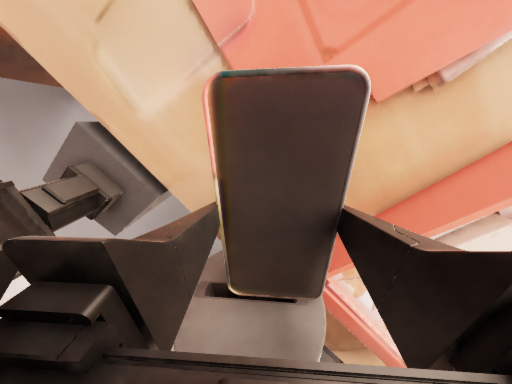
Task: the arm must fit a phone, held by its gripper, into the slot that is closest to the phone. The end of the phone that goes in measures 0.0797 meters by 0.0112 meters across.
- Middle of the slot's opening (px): (250, 292)

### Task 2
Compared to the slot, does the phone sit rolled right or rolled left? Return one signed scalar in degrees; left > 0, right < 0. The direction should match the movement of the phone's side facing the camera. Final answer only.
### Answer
-1

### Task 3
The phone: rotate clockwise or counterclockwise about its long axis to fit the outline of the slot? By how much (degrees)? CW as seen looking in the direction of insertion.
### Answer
Clockwise, 1°
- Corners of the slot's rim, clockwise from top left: (208, 282), (295, 288), (297, 303), (203, 296)

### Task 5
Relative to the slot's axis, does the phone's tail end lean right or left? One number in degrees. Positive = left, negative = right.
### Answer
-1
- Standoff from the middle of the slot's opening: 0.4 mm
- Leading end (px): (273, 292)
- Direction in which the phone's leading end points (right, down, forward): [0.02, 0.92, 0.40]

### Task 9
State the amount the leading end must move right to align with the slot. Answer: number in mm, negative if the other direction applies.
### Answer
-21.1
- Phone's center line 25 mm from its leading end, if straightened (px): (274, 273)
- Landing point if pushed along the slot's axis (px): (273, 293)
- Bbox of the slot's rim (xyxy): [203, 282, 297, 303]
